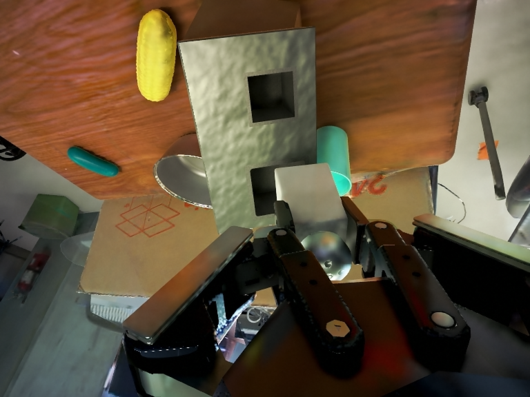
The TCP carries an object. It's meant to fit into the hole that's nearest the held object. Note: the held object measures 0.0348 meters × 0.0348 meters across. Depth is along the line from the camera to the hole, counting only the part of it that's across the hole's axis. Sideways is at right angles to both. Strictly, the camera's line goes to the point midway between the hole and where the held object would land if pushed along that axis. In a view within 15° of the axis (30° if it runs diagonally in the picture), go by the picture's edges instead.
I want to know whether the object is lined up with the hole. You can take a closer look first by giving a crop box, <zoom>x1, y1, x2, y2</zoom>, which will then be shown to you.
<zoom>220, 80, 440, 300</zoom>
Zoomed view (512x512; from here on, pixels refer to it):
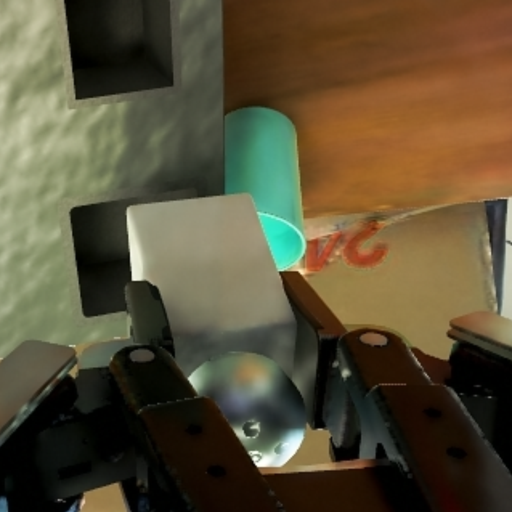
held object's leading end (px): (190, 251)
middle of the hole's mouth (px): (138, 255)
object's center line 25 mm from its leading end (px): (205, 300)
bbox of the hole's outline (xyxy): [68, 187, 200, 318]
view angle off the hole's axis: 30°
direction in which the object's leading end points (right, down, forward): [-0.05, -0.53, 0.84]
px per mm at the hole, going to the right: 3.3
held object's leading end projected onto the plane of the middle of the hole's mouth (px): (178, 233)
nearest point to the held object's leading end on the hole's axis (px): (147, 274)
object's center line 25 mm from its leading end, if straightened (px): (217, 294)

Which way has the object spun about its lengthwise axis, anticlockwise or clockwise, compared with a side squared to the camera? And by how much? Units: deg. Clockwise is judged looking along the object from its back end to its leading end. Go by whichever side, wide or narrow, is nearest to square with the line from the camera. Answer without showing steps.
13° clockwise

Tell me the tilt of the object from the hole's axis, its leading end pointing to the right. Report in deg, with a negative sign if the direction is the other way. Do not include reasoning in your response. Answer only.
+8

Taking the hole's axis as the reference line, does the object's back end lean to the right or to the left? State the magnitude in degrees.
8° left

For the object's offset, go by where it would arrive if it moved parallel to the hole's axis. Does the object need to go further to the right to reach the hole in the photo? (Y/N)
N
